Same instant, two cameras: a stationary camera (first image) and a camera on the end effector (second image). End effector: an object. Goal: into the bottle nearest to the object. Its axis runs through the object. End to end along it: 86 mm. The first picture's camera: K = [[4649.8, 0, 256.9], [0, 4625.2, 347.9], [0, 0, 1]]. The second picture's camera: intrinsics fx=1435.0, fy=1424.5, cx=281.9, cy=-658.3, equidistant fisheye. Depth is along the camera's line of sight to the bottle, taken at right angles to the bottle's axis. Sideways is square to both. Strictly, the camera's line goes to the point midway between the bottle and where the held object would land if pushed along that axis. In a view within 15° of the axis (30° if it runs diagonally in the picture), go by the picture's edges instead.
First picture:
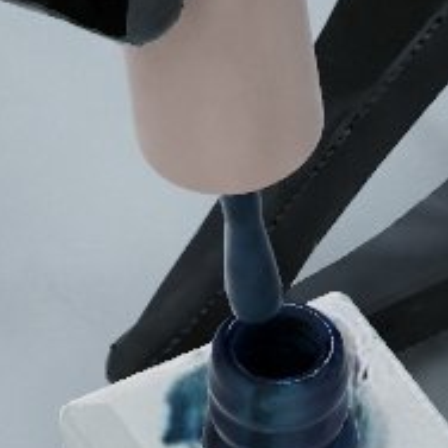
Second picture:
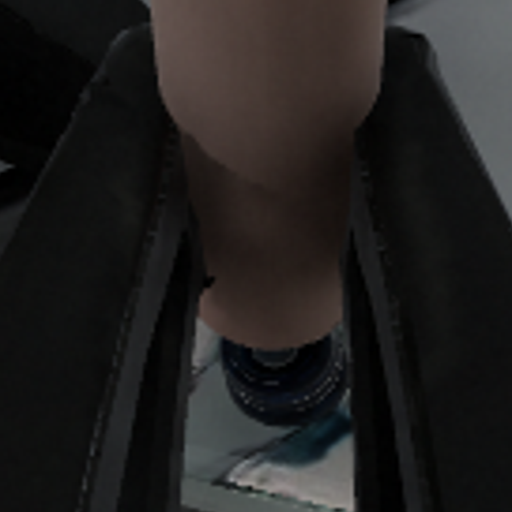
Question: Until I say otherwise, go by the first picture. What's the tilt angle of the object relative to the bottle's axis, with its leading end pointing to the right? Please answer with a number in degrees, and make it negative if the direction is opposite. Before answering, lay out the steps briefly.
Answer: Leading end at (257, 311)
30 mm back along its center line: (223, 84)
If it were straight, that would be at (250, 61)
The difference has a component of 27.6 px to the left
At about 12.35 px/mm, that's 27.6 / 12.35 = 2.2 mm
Its top leans asin(2.2 / 30) = 4° that way, so its leading end points to the right
So: +4
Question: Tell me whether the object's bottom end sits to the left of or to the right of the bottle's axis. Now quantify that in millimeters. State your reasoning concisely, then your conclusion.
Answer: Leading end at (257, 311), bottle at (277, 342)
Gap along the axis ≈ 2.8 mm
Pushed straight in, it lands at (257, 332)
Its miss has a component of 19.3 px to the left
Scale that way ≈ 11.59 px/mm
Offset = 19.3 / 11.59 = 1.7 mm
So: 1.7 mm left
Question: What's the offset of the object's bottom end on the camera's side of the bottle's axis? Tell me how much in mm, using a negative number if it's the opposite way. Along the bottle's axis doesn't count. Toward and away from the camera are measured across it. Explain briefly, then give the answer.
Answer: The first picture: leading end at (257, 311), bottle at (277, 342)
The second picture: leading end at (274, 350), bottle at (274, 340)
Let g be the gap along the axis, d the offset away from the first picture's camera, and s the offset to the right in the first picture
s ≈ -1.7 mm
In the first picture it looks 2.7 mm out along the axis: 0.67 g + 0.74 d = 2.7
In the second picture it looks -0.4 mm across the axis (right is positive): -0.91 d - 0.41 s = -0.4
Solving: g = 2.7 mm, d = 1.2 mm
So: -1.2
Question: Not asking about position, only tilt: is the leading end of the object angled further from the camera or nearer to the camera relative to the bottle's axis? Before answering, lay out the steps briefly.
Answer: If it were straight, the object would be seen about 43° from end-on
It's seen about 38° from end-on
Its top leans 43 - 38 = 5° nearer to the camera, so its leading end points further from the camera
So: further
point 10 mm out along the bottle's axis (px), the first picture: (275, 263)
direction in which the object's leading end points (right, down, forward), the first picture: [0.09, 0.61, 0.79]
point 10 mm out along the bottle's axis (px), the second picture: (262, 311)
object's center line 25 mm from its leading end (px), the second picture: (273, 269)
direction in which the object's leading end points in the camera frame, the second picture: [0.00, 0.85, 0.53]
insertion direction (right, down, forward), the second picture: [0.11, 0.84, 0.53]
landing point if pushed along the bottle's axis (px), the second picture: (277, 358)
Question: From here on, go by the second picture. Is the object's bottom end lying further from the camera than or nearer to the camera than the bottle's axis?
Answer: nearer
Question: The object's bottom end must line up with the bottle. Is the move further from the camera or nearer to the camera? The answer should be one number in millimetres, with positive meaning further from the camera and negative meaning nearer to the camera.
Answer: +2.0
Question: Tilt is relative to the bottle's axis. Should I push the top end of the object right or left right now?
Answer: Left
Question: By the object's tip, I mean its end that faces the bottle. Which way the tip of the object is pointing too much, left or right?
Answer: It points too much to the left.
